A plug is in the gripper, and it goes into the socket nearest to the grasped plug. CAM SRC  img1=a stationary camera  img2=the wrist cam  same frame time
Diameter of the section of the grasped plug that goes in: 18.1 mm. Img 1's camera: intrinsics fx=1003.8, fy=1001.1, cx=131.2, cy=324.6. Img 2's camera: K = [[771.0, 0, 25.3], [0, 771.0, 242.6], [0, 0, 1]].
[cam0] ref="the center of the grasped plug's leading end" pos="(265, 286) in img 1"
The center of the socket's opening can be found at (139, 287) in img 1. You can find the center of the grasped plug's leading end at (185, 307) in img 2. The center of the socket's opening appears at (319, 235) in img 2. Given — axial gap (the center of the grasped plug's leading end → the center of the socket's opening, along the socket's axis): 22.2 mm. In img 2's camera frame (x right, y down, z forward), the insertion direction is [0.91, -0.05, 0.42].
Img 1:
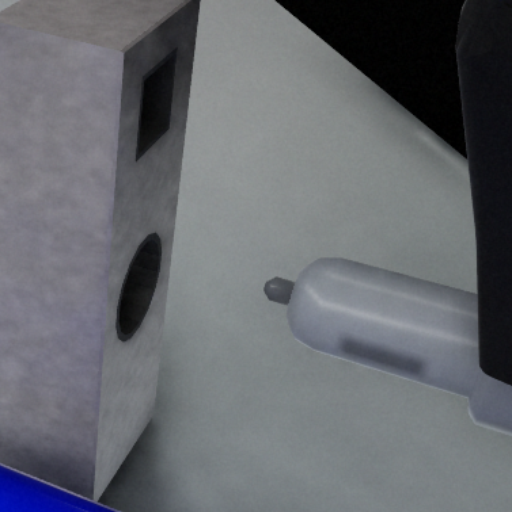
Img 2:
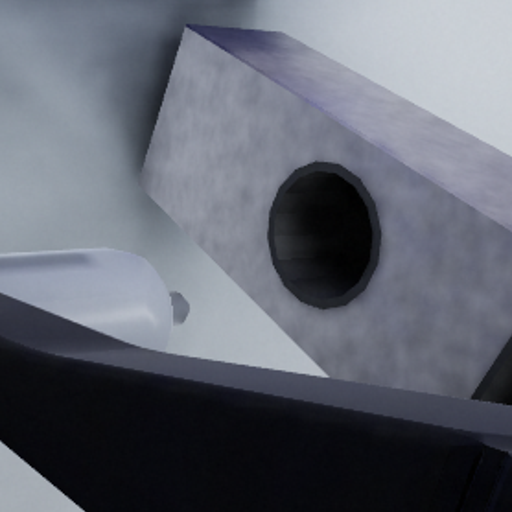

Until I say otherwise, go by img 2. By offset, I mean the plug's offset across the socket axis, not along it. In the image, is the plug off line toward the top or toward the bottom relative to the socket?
Toward the bottom

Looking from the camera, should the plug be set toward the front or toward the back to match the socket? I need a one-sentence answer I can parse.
It should be set toward the front.
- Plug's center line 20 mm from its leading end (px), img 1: (367, 315)
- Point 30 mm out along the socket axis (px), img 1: (288, 333)
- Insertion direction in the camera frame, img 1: [-0.91, -0.29, 0.28]
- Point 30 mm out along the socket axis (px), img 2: (150, 245)
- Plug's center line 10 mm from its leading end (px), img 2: (125, 314)
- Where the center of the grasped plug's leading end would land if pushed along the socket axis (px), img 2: (304, 295)
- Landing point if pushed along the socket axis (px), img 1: (159, 255)
